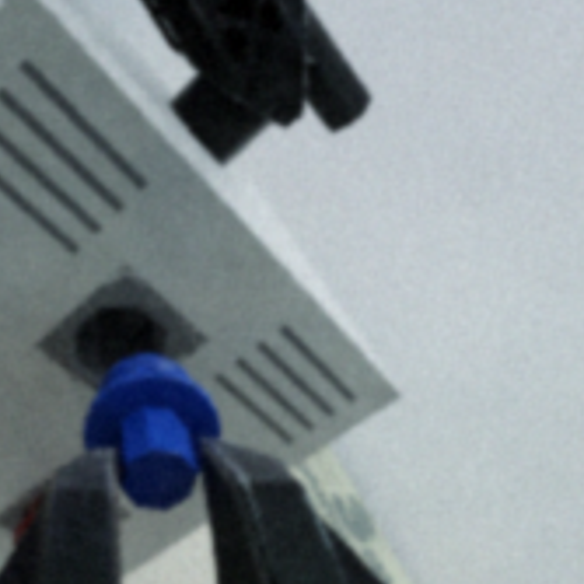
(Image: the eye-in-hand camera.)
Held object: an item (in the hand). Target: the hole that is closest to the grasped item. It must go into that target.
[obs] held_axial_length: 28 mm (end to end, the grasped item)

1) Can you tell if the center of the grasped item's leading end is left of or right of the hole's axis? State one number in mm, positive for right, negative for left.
4
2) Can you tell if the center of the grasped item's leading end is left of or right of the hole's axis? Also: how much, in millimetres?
right, 4 mm
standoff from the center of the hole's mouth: 21 mm
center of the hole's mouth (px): (117, 345)
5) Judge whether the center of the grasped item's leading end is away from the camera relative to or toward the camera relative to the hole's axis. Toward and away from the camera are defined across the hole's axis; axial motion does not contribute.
toward
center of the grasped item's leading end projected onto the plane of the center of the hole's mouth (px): (134, 332)
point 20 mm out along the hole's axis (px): (125, 402)
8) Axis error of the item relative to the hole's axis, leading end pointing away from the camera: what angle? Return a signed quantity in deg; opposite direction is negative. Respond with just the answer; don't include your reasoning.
10
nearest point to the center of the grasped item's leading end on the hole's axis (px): (126, 407)
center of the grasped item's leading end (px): (145, 392)
